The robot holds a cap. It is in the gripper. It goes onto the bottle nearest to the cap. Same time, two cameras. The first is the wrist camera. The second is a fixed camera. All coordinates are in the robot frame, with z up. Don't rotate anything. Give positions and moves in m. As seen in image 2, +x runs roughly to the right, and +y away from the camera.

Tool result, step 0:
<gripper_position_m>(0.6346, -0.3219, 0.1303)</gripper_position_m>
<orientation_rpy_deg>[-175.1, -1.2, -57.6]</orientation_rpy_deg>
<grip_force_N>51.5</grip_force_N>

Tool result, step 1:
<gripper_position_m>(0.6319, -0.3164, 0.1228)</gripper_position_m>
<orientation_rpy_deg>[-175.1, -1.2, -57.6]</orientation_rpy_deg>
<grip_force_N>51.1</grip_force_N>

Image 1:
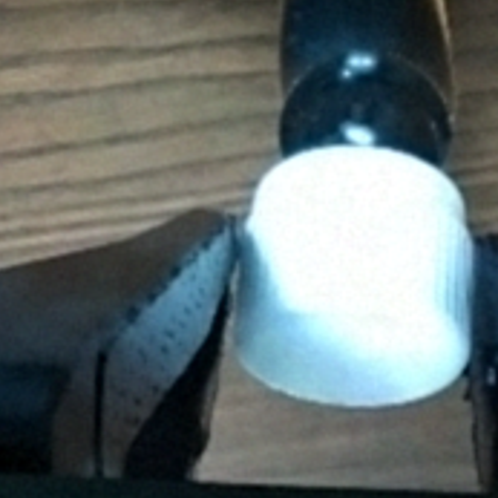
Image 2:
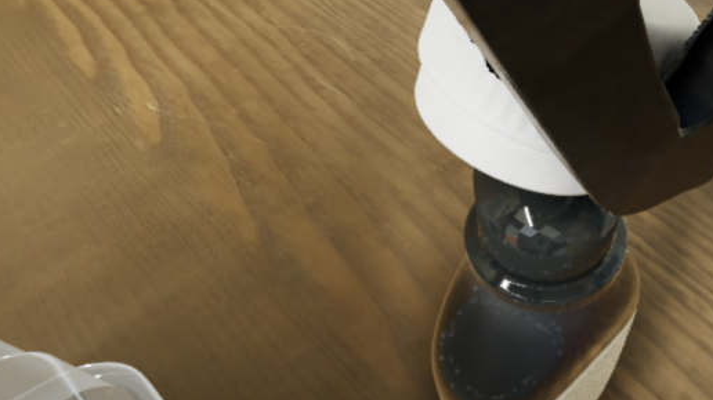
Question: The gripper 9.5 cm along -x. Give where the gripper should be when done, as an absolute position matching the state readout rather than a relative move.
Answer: (0.5369, -0.3164, 0.1228)
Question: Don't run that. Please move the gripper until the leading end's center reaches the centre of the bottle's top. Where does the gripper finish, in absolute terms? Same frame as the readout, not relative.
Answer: (0.6358, -0.3134, 0.1088)
